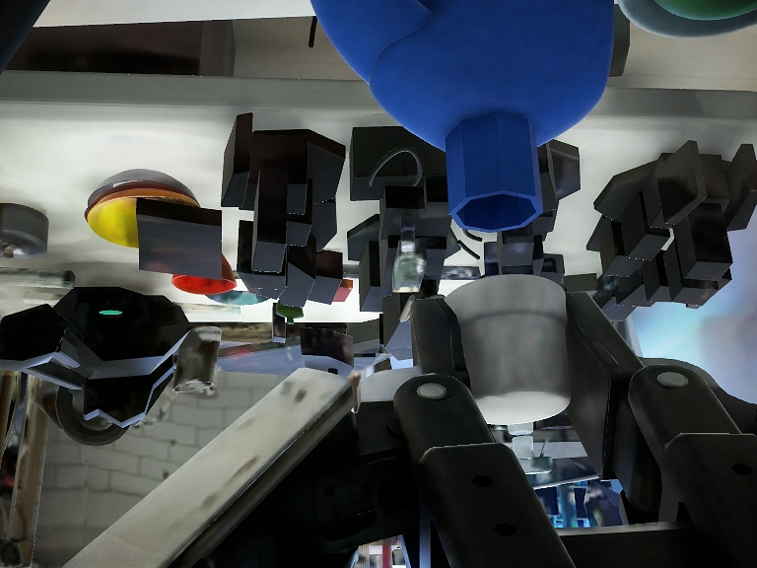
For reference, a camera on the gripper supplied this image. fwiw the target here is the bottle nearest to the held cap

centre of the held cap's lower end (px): (502, 302)
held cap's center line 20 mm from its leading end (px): (513, 394)
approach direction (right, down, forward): [-0.02, -0.93, 0.37]
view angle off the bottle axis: 64°
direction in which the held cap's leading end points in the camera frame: [-0.04, -0.89, 0.46]
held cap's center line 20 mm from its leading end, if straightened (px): (510, 397)
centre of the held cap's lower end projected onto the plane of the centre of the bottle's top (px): (495, 212)
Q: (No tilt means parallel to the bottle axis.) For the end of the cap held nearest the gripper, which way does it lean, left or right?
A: right
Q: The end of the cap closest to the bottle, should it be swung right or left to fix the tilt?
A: It should be swung right.
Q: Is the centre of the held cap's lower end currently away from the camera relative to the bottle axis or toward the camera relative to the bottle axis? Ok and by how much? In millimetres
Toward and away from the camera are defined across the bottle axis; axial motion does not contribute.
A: 0 mm
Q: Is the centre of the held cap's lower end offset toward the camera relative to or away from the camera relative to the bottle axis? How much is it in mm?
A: 0 mm
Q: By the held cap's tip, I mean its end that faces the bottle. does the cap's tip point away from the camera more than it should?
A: yes
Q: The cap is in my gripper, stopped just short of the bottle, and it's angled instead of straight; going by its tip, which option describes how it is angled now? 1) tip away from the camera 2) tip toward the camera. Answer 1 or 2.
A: 1
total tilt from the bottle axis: 6°
